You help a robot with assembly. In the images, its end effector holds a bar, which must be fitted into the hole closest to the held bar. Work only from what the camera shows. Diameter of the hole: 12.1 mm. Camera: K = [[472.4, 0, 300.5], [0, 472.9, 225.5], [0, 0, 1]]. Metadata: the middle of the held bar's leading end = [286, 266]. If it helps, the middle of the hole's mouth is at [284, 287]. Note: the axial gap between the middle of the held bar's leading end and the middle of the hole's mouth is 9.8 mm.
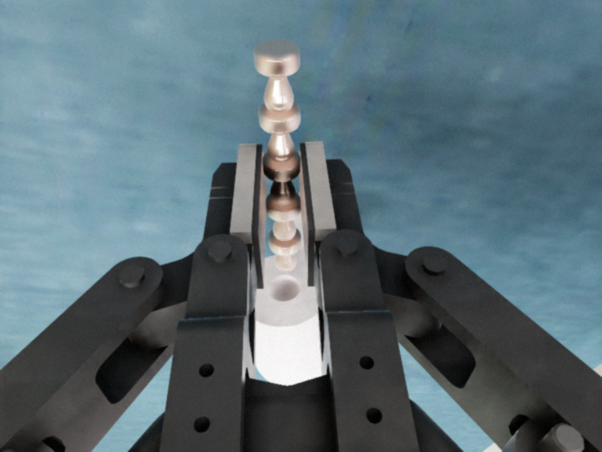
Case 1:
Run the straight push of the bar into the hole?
Not yet. Swing the bar's back end 3° to the left, pivoting on its leading end. Move the bar 1.7 mm to the left and 1.8 mm nearer to the camera. Then guide it straight in.
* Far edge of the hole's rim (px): [282, 275]
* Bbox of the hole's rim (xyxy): [267, 274, 300, 301]
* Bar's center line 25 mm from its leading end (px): [283, 215]
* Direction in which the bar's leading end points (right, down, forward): [0.00, 0.70, 0.71]
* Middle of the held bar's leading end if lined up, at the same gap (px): [281, 270]
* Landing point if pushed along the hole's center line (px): [288, 283]
